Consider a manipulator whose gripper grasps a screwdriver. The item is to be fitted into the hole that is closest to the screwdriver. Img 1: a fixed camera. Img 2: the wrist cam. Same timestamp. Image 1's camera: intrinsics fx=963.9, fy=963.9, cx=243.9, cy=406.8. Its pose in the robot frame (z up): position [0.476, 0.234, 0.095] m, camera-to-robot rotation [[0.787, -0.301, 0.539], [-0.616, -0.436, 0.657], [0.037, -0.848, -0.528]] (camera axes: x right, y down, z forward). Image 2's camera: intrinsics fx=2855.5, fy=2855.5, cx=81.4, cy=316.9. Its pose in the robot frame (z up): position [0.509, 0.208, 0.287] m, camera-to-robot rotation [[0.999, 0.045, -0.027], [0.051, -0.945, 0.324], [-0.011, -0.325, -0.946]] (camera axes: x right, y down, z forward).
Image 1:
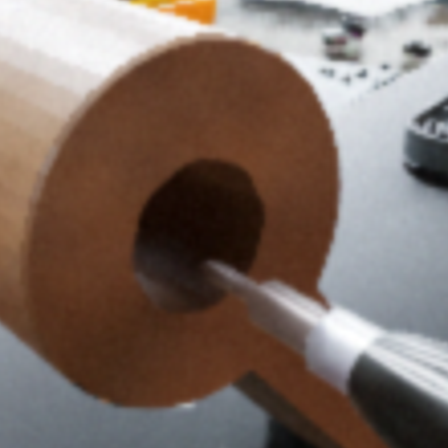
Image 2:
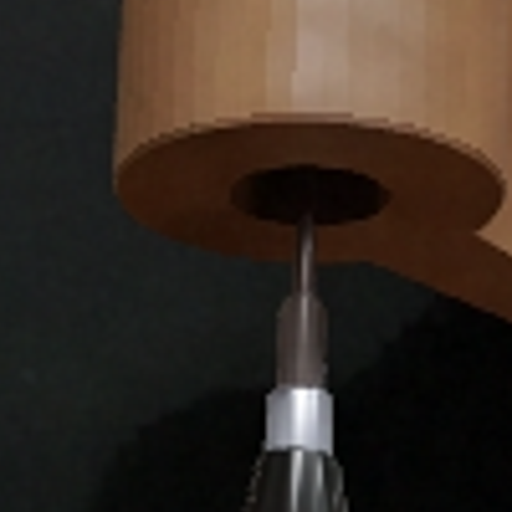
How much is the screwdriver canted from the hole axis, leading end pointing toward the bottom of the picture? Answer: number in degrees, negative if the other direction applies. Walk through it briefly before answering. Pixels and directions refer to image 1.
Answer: Leading end at [201, 263]
20 mm back along its center line: [360, 360]
If it were straight, that would be at [362, 355]
The difference has a component of 4.9 px toward the bottom of the picture
At about 13.79 px/mm, that's 4.9 / 13.79 = 0.4 mm
Its back end leans asin(0.4 / 20) = 1° that way, so its leading end points toward the top of the picture
Answer: -1
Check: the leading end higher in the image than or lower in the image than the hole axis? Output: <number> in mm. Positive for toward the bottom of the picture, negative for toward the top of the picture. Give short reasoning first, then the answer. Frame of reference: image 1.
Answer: Leading end at [201, 263], hole at [201, 238]
Gap along the axis ≈ 0.2 mm
Pushed straight in, it lands at [200, 262]
Its miss has a component of 21.1 px toward the bottom of the picture
Scale that way ≈ 11.71 px/mm
Offset = 21.1 / 11.71 = 1.8 mm
Answer: 1.8
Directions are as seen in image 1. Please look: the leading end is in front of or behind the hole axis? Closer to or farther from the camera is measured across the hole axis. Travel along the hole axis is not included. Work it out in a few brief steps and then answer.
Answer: Image 1: leading end at [201, 263], hole at [201, 238]
Image 2: leading end at [306, 207], hole at [309, 196]
Let g be the gap along the axis, d the offset away from image 1's camera, and s the offset downward in image 1
s ≈ 1.8 mm
In image 1 it looks 1.0 mm out along the axis: 0.66 g + 0.75 d - 0.01 s = 1.0
In image 2 it looks 1.0 mm out along the axis: 0.93 g + 0.23 d + 0.29 s = 1.0
Solving: g = 0.2 mm, d = 1.2 mm
Answer: behind
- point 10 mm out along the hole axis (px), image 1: [275, 279]
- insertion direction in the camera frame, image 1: [-0.62, -0.44, 0.66]
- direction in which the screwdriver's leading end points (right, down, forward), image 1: [-0.61, -0.45, 0.65]
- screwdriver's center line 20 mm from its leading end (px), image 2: [298, 435]
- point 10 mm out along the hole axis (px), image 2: [305, 309]
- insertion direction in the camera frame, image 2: [0.05, -0.94, 0.32]
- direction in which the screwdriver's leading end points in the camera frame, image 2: [0.06, -0.95, 0.31]
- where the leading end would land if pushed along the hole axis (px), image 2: [306, 206]
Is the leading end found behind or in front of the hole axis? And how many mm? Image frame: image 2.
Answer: behind, 2.2 mm
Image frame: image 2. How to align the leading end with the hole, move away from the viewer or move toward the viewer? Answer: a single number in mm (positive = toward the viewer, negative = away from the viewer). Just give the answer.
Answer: 2.2
